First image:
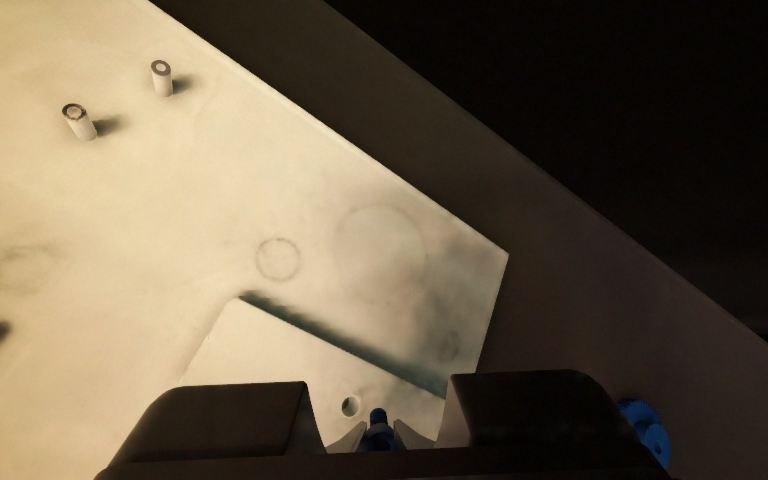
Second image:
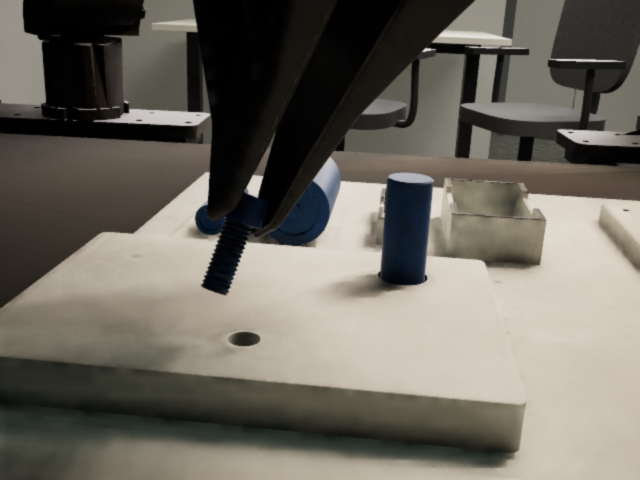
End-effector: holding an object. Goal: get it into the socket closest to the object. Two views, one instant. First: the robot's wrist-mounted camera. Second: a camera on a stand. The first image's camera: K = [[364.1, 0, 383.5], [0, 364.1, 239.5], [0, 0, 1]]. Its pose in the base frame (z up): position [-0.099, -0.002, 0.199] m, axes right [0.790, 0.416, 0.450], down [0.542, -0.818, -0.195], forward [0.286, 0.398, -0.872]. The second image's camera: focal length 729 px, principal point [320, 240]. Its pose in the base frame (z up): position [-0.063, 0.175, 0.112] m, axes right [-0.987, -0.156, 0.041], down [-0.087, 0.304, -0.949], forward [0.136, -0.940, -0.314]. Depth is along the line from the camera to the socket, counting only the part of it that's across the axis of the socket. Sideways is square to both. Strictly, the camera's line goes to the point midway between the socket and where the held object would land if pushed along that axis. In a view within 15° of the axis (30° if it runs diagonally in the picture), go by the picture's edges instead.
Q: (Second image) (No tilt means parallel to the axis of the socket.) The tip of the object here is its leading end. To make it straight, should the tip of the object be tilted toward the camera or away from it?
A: The tip should be tilted 16° away from the camera.
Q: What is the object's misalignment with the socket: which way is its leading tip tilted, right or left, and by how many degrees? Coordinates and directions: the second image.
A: Left, 20 degrees
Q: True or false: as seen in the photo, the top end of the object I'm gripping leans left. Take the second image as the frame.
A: False
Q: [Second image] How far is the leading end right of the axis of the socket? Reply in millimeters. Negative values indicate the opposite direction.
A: -8.2
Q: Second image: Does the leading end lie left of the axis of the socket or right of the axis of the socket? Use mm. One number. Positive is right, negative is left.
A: -8.2
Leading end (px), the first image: [378, 415]
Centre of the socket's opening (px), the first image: [350, 406]
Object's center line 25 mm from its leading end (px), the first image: [380, 444]
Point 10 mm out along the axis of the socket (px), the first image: [358, 411]
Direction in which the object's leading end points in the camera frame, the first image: [-0.06, 0.03, 1.00]
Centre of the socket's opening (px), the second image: [244, 338]
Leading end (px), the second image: [214, 290]
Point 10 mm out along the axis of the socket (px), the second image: [244, 305]
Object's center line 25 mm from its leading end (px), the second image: [245, 204]
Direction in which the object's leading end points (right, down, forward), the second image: [-0.34, 0.94, 0.00]
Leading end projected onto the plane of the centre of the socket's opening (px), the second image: [214, 338]
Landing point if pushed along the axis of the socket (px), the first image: [365, 409]
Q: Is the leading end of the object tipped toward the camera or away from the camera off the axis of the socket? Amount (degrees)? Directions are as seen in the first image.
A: Away, 15°
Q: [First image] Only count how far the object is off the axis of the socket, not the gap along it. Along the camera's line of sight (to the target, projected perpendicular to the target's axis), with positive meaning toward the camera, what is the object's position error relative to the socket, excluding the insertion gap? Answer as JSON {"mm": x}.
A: {"mm": -8.0}
